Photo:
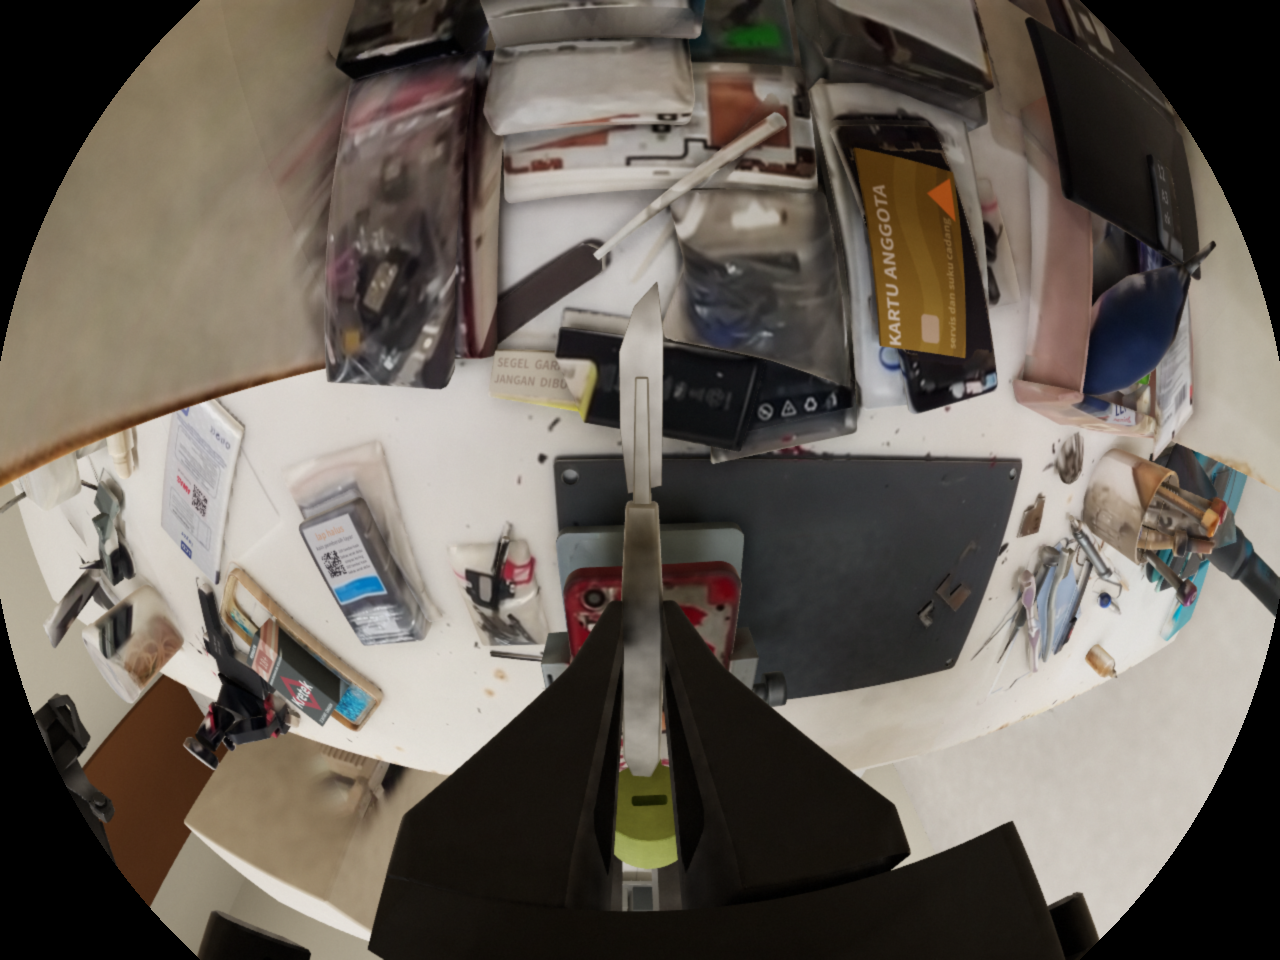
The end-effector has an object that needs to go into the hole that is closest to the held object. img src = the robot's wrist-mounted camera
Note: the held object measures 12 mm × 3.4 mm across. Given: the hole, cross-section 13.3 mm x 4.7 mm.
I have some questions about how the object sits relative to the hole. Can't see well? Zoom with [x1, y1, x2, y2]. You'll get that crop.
[580, 700, 700, 820]
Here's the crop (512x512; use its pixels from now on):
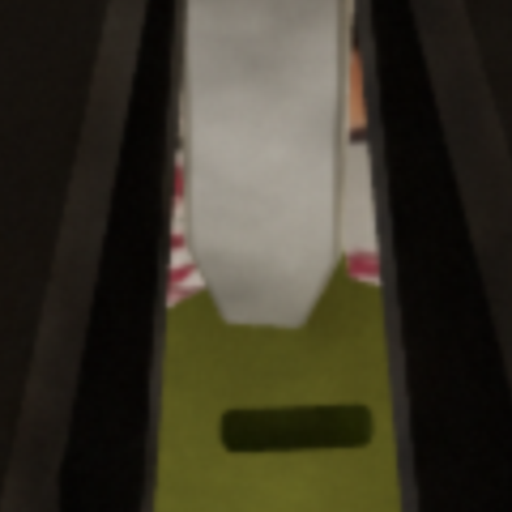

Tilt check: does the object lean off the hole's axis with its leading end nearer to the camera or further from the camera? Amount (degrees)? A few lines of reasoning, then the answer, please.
If it were straight, the object would be seen about 33° from end-on
It's seen about 33° from end-on
Its rear end leans 33 - 33 = 0°
Answer: 0°

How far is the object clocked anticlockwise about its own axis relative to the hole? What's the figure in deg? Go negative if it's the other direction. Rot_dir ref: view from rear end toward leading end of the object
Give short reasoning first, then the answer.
Across its leading end, its midline runs from (219, 310) to (310, 316)
Matched to the hole, that would run from (219, 315) to (310, 312)
So it's rolled about 7° clockwise
Answer: -7

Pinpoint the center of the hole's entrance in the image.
(296, 428)

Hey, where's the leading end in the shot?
(264, 313)

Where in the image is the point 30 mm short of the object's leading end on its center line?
(263, 86)

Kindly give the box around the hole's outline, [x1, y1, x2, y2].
[219, 404, 373, 452]

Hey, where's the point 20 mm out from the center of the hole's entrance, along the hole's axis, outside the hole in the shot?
(298, 314)

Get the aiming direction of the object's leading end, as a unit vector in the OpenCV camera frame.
[0.00, 0.94, 0.33]

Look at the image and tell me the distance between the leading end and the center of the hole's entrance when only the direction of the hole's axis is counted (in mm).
19.9 mm

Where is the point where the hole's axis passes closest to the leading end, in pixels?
(298, 314)

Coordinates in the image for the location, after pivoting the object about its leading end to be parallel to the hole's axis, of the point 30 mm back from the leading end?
(261, 91)

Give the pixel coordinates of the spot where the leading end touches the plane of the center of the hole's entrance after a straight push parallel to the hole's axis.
(266, 427)
